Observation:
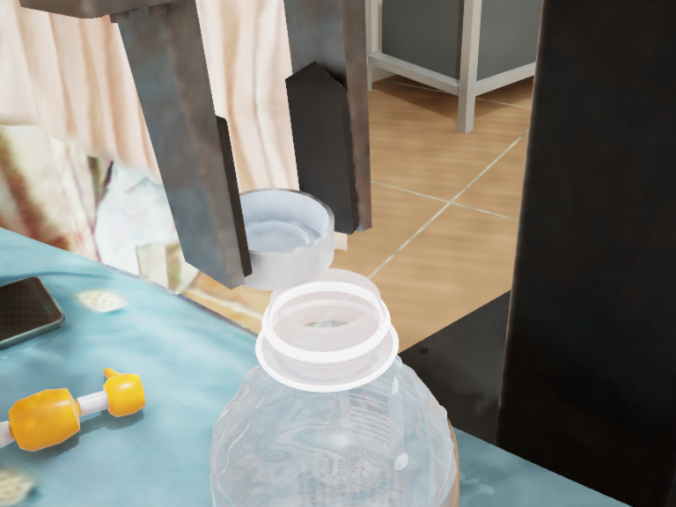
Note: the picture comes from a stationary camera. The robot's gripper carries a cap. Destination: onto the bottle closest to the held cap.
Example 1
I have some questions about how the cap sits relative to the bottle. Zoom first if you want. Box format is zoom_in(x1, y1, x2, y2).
zoom_in(120, 120, 430, 430)
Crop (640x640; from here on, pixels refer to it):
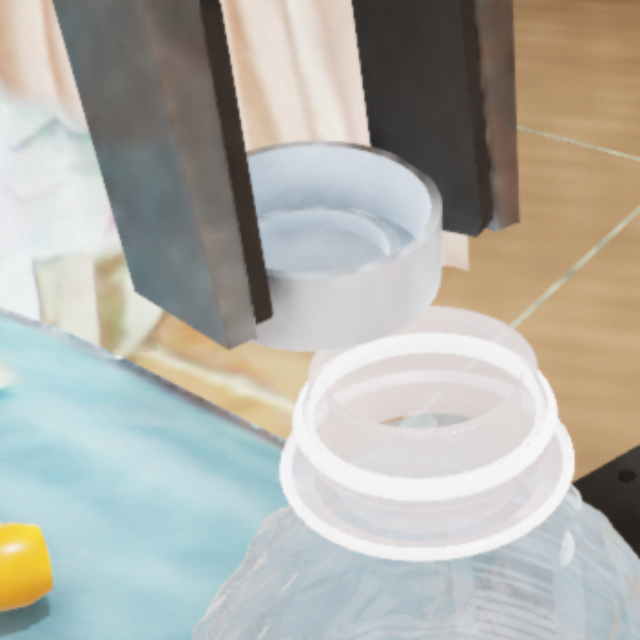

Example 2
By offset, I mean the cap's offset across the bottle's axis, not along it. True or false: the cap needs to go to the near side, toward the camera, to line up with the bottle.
True

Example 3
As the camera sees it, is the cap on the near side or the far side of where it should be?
the far side

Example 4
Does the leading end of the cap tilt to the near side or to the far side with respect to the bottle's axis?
Far side

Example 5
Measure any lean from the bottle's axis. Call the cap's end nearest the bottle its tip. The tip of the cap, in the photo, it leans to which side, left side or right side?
left

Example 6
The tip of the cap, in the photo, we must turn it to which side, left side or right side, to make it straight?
right

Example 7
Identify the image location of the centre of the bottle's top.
(422,368)

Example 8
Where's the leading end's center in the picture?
(316,279)

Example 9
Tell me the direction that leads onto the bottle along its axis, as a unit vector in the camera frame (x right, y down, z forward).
[0.03, 0.85, 0.53]

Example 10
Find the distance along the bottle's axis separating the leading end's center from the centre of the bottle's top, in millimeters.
5.3

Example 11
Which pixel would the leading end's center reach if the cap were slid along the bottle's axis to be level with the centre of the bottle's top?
(318,311)
